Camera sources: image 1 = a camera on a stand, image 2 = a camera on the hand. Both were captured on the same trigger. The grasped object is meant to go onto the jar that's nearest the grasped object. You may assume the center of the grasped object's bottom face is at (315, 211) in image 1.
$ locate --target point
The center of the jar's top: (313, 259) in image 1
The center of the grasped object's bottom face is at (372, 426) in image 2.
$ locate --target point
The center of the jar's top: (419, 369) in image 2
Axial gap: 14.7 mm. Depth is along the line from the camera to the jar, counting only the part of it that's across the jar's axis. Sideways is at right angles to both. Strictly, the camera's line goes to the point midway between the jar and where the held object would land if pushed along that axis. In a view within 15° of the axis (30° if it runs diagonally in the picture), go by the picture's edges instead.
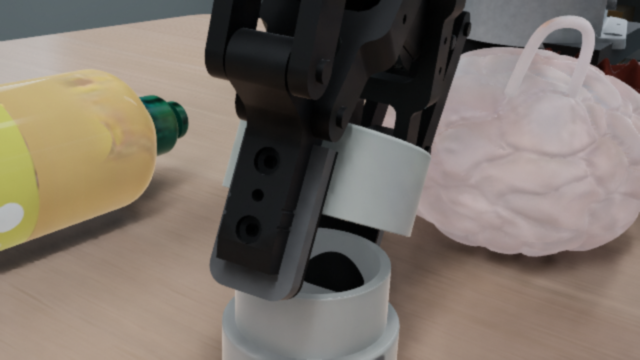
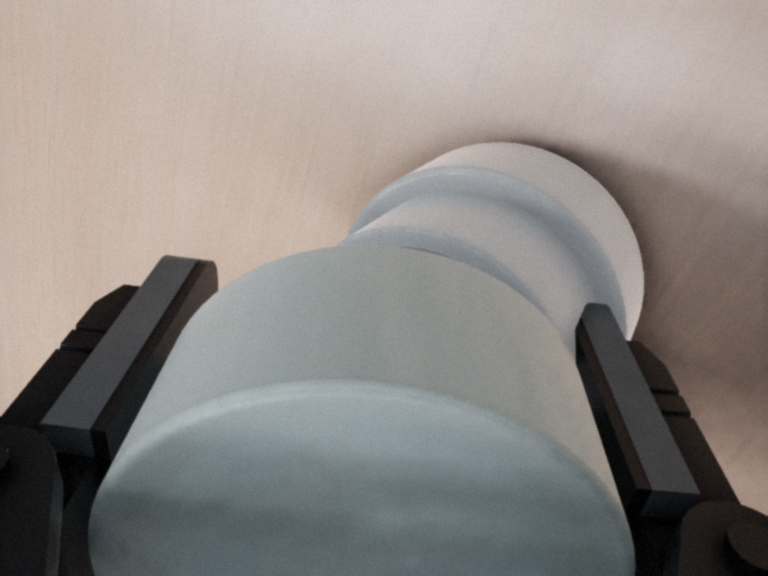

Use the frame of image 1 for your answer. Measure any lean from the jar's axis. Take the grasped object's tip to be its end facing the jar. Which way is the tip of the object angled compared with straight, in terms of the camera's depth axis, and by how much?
Toward the camera, 22.9°

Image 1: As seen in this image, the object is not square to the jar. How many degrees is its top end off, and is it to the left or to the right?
13.0 degrees, to the right

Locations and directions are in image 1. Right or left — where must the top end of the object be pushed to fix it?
It must be pushed to the left.
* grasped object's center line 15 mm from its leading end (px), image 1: (330, 159)
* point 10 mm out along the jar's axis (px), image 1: (314, 227)
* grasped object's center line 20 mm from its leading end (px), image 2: (360, 566)
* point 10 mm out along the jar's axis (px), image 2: (387, 405)
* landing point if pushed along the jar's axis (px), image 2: (420, 371)
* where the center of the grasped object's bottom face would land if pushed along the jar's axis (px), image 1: (314, 259)
